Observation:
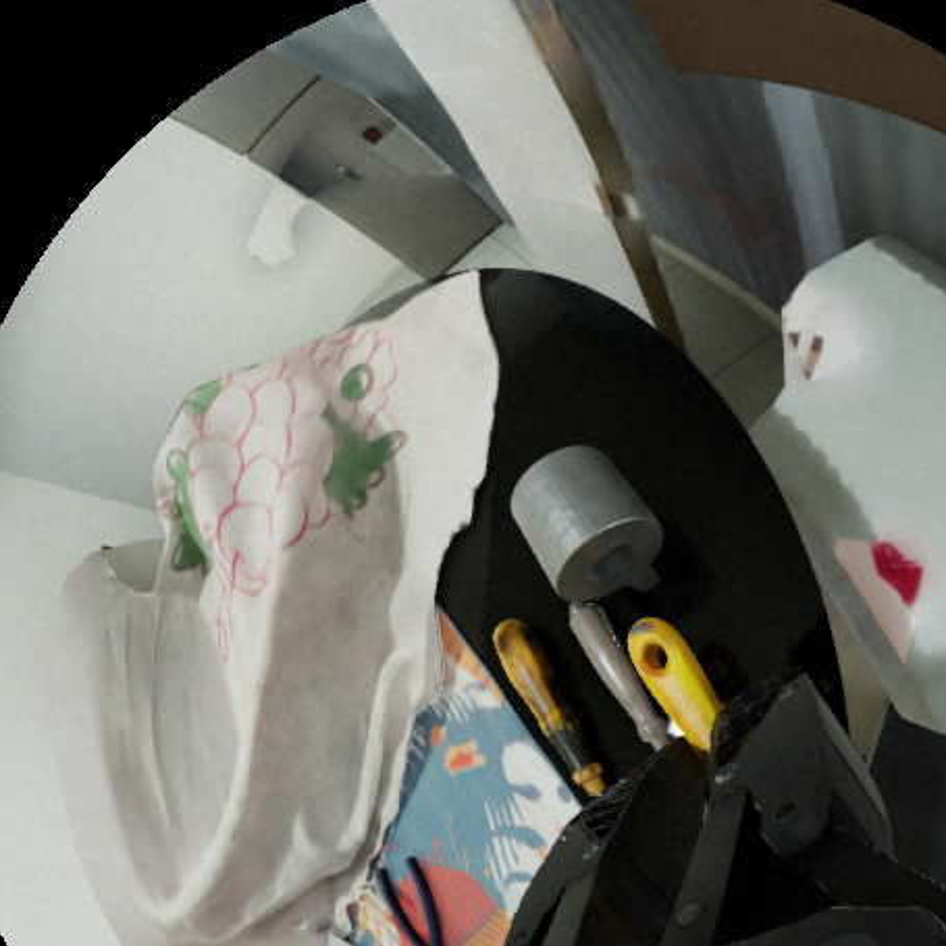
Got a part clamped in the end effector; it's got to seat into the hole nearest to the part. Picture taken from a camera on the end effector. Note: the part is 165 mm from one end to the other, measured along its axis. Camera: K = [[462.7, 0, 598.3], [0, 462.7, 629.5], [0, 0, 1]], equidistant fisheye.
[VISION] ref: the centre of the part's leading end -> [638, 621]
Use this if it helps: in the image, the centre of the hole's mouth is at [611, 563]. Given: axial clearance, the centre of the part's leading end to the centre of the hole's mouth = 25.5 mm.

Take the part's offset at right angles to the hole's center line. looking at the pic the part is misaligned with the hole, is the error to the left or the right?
to the left
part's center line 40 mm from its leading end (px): [698, 715]
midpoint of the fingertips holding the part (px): [712, 731]
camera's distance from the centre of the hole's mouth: 17.6 cm
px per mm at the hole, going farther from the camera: 1.2
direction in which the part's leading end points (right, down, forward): [-0.47, -0.78, 0.41]
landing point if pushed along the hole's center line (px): [604, 568]
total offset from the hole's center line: 0.0033 m
